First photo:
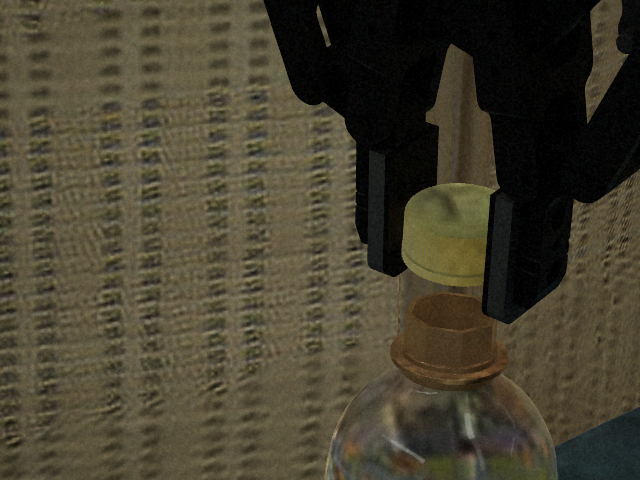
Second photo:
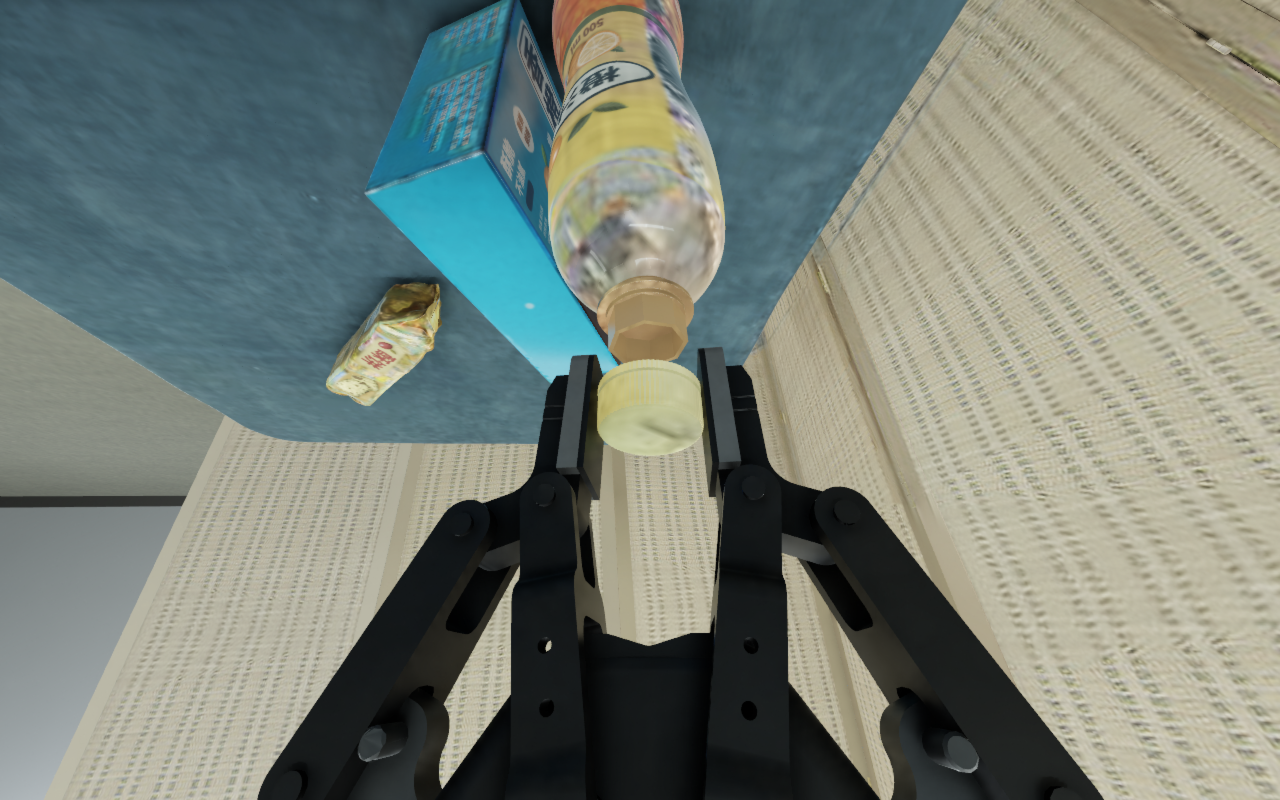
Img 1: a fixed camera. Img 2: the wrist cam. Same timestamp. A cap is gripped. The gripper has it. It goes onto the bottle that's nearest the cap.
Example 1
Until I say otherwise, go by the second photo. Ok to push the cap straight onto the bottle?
No. Swing the cap's tail end 3 degrees right and 6 degrees to the far side, pivoting on its leading end. Then guide it straight on.
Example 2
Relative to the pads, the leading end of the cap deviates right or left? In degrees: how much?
right, 1 degree
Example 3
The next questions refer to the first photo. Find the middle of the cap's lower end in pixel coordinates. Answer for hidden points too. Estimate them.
[459, 256]
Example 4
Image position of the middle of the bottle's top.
[452, 311]
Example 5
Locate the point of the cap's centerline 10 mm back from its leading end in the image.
[461, 223]
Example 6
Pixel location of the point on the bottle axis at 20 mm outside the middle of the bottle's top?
[457, 243]
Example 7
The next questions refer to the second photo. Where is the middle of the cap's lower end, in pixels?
[649, 391]
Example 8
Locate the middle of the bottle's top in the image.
[648, 345]
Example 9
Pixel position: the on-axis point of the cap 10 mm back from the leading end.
[649, 420]
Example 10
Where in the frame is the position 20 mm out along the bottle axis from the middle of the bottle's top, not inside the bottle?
[652, 401]
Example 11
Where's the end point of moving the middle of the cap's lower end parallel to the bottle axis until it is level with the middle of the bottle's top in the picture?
[646, 346]
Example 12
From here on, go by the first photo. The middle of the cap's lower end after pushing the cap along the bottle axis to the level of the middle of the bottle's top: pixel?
[455, 311]
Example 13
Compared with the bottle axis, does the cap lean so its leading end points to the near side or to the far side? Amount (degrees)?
far side, 7 degrees
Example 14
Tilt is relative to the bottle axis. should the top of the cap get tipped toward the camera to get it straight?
no
